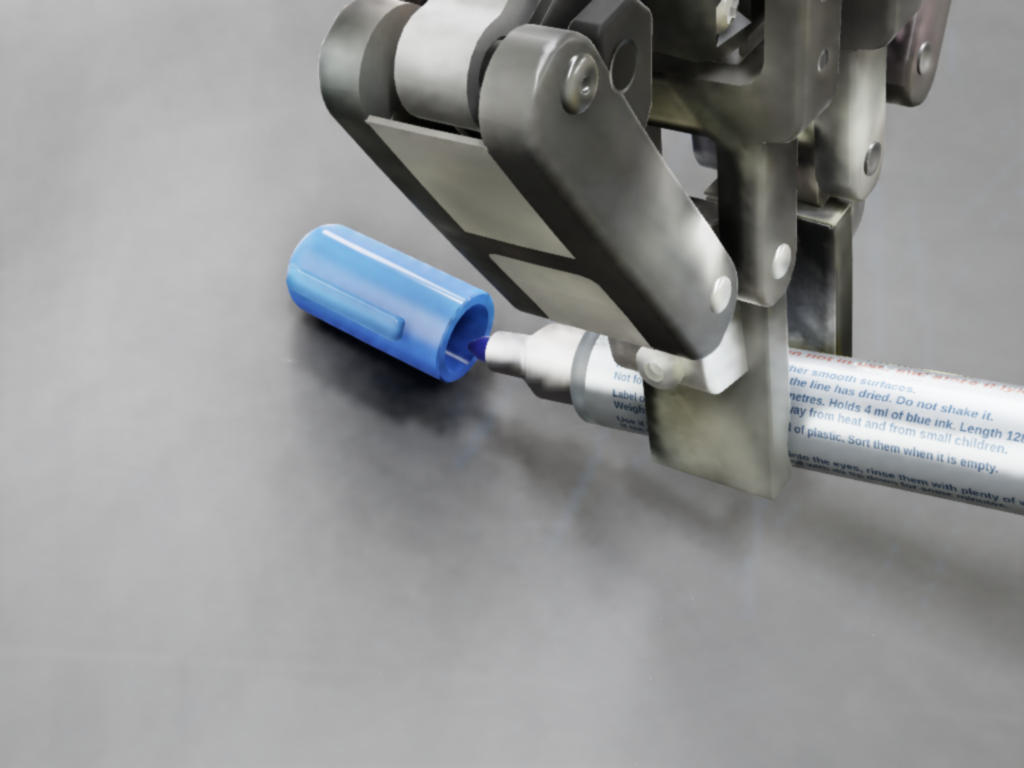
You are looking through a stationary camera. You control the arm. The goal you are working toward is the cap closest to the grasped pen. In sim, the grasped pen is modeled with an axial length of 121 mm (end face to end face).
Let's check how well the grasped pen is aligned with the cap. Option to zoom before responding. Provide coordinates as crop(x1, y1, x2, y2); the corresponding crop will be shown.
crop(360, 250, 580, 470)
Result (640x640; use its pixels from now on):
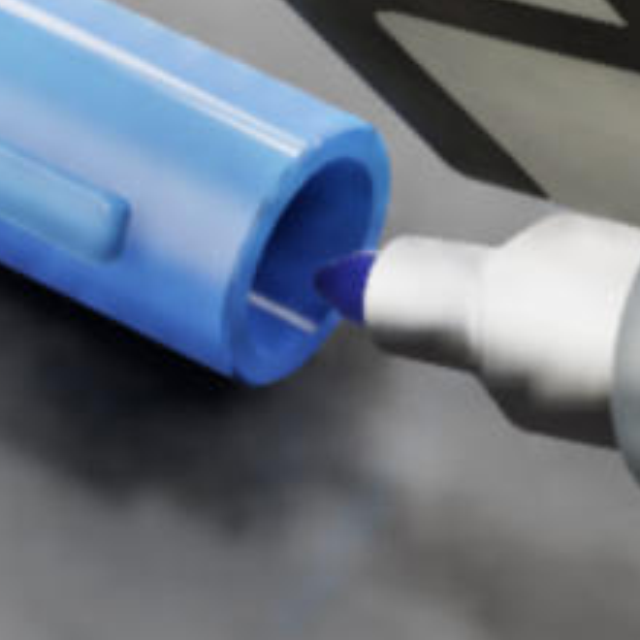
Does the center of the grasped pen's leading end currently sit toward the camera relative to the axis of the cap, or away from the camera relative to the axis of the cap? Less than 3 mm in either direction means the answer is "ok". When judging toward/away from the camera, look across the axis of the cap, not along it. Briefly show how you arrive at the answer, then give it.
Leading end at [317, 279], cap at [311, 256]
Gap along the axis ≈ 1.6 mm
Pushed straight in, it lands at [295, 268]
Its miss has a component of 8.7 px toward the camera
Scale that way ≈ 6.99 px/mm
Offset = 8.7 / 6.99 = 1.2 mm
Answer: ok
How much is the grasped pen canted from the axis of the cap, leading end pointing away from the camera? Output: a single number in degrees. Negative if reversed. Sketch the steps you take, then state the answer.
If it were straight, the grasped pen would be seen about 65° from end-on
It's seen about 53° from end-on
Its back end leans 65 - 53 = 12° toward the camera, so its leading end points away from the camera
Answer: 12
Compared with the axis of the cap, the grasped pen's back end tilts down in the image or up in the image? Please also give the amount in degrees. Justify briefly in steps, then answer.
Leading end at [317, 279]
20 mm back along its center line: [589, 330]
If it were straight, that would be at [595, 415]
The difference has a component of 73.4 px up in the image
At about 17.13 px/mm, that's 73.4 / 17.13 = 4.3 mm
Its back end leans asin(4.3 / 20) = 12° that way, so its leading end points down in the image
Answer: up, 12 deg
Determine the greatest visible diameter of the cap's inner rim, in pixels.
215 px
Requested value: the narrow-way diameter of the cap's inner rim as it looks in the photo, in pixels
91 px
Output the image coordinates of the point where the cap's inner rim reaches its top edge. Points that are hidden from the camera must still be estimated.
[358, 158]
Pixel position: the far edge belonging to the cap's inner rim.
[351, 276]
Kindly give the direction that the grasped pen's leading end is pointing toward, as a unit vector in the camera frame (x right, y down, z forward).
[-0.81, -0.16, 0.57]
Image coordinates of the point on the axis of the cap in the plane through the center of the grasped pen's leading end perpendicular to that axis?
[333, 267]
